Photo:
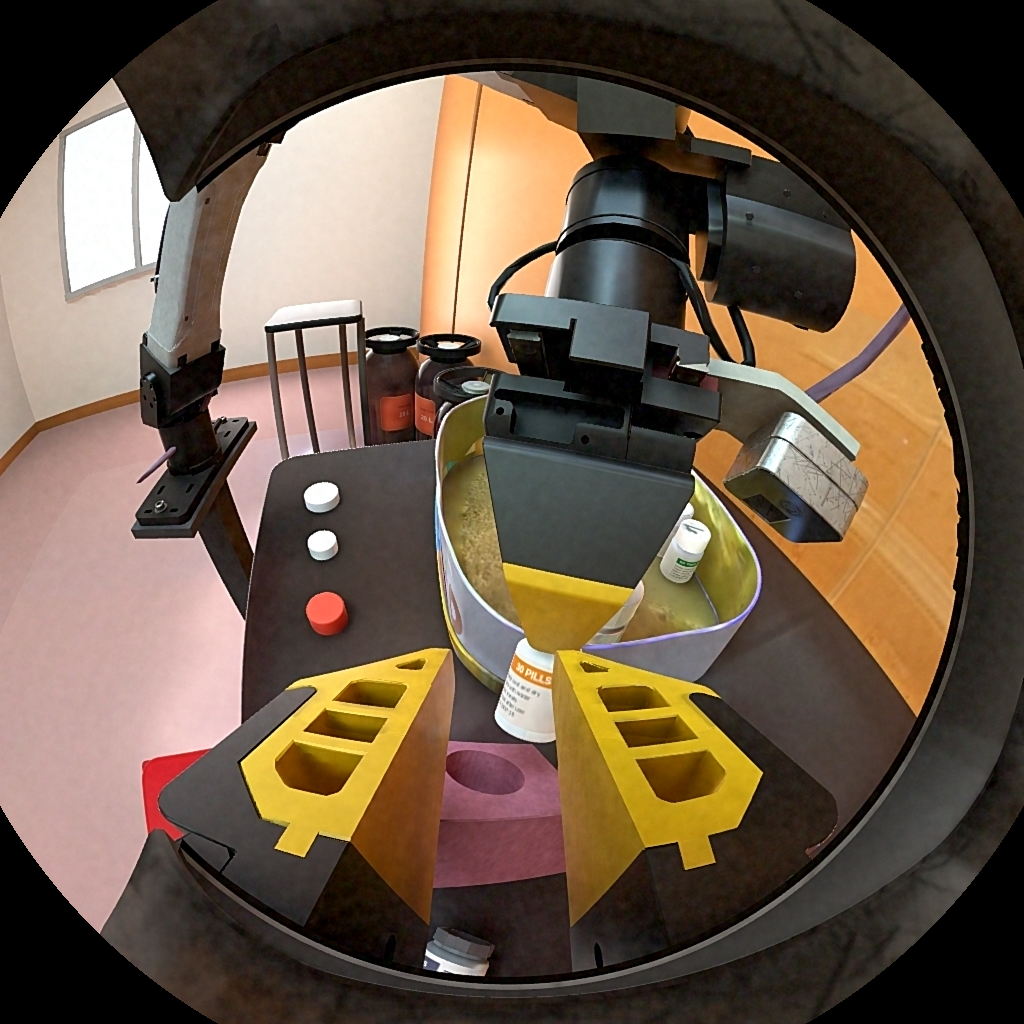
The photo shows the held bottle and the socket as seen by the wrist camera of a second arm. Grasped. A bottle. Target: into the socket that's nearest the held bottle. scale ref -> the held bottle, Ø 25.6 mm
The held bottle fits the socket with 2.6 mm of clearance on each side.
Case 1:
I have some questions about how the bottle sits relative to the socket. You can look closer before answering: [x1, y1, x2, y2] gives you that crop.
[410, 590, 640, 820]
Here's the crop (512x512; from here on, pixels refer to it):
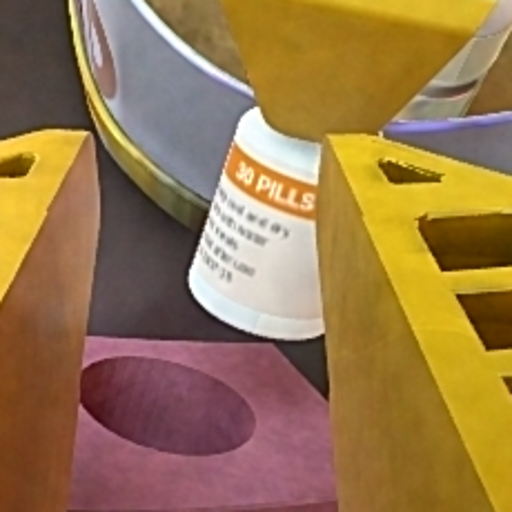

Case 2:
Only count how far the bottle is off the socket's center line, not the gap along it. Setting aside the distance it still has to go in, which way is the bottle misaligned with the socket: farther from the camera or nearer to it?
Farther

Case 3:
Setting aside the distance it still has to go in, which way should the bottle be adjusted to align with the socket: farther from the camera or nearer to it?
Nearer

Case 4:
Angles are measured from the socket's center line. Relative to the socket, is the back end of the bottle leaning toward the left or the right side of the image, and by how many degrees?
Toward the right side, 2 degrees

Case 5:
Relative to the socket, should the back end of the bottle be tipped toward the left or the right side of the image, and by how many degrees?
Toward the left side, 2 degrees

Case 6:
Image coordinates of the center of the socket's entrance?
(166, 402)

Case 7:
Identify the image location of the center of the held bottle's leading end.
(260, 302)

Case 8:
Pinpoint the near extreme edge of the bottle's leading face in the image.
(252, 336)

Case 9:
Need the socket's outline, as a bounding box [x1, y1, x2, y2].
[75, 356, 255, 455]

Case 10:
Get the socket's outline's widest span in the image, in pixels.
185 px

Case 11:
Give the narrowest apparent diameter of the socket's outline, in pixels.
89 px

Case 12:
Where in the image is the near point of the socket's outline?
(148, 448)

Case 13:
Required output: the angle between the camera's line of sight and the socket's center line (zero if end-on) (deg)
59 deg

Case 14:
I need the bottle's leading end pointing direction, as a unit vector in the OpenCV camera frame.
[-0.29, 0.96, -0.03]

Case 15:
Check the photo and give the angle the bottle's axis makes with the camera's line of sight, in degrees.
64 deg

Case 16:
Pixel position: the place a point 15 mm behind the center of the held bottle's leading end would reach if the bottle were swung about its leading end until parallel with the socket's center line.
(284, 224)
